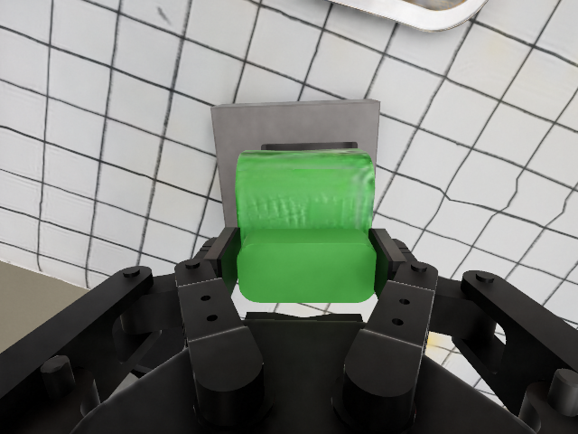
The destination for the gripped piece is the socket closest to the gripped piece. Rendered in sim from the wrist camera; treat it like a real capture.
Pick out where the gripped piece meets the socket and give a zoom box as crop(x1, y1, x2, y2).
crop(130, 40, 390, 300)
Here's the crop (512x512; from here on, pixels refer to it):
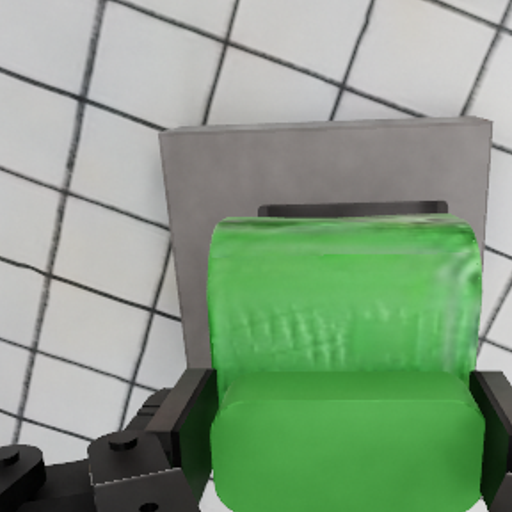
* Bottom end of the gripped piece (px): (338, 325)
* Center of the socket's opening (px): (352, 293)
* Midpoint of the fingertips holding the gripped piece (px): (341, 410)
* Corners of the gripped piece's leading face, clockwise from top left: (223, 216), (455, 213), (444, 424), (235, 425)
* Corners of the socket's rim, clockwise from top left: (255, 205), (449, 200), (441, 373), (267, 376)
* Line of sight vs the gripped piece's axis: 15°
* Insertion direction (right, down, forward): [0.05, -0.39, 0.92]
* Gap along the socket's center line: 5.47 cm
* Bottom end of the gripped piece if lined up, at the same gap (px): (354, 350)
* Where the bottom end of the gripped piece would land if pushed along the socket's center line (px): (340, 273)
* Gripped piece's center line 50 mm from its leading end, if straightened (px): (336, 406)
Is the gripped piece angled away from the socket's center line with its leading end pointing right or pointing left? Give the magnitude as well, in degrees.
Left, 1°
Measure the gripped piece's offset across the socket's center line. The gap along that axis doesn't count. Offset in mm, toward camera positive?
8.1 mm
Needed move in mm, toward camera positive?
-8.1 mm
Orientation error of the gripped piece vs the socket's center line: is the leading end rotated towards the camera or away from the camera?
Away
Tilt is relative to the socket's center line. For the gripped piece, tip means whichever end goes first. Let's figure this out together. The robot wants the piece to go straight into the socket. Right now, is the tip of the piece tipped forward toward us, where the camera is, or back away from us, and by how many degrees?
Back away from us, 5 degrees.
